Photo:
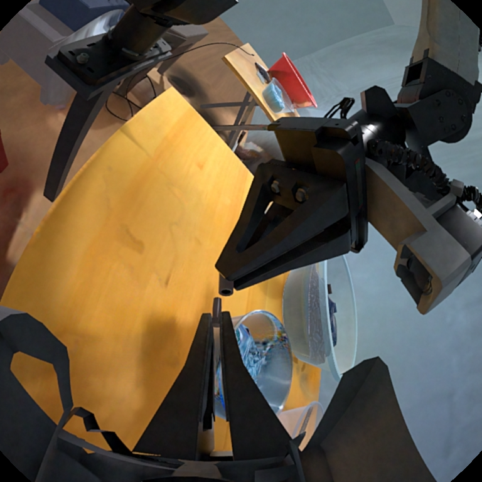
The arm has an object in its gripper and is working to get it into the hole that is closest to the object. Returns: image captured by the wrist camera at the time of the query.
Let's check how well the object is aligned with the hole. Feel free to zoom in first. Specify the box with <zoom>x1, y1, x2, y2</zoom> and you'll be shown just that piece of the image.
<zoom>170, 270, 270, 370</zoom>
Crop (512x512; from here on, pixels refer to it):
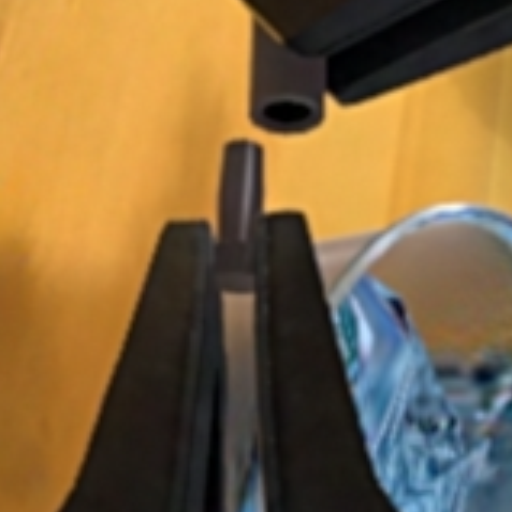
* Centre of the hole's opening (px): (287, 115)
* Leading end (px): (243, 148)
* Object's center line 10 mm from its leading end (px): (239, 231)
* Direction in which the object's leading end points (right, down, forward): [-0.01, -0.74, 0.67]
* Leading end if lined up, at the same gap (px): (286, 140)
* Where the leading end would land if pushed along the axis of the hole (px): (244, 123)
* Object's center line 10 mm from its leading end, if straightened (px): (239, 228)
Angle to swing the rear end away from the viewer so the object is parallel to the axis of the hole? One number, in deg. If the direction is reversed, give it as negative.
-4
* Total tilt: 4°
